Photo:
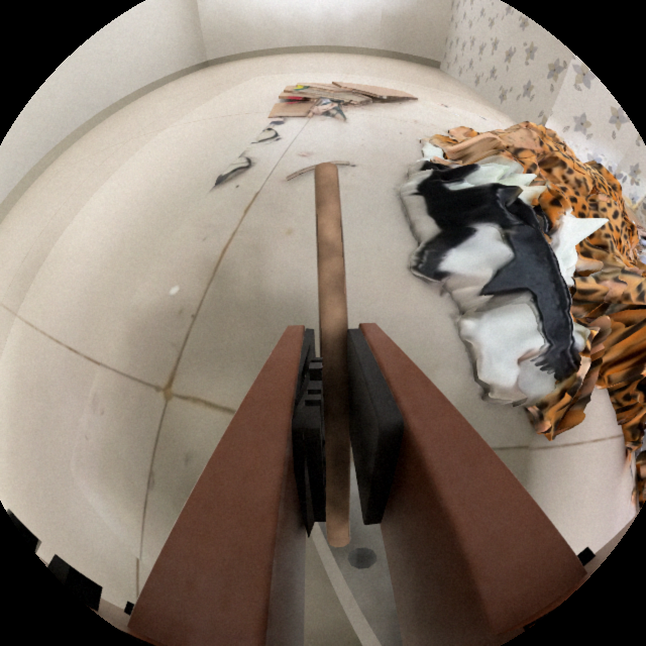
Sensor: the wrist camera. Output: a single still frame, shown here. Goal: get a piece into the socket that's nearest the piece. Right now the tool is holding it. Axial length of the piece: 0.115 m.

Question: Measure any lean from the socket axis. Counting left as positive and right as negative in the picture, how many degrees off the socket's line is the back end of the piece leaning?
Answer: 1.7°

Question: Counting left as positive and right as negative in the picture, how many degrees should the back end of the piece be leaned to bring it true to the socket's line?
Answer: -1.7°

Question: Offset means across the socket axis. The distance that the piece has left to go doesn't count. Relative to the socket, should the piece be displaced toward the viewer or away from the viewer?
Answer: Toward the viewer

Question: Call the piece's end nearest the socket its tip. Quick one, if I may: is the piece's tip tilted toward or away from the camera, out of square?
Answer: Toward

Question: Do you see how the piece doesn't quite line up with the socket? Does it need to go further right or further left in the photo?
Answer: It needs to go further right.
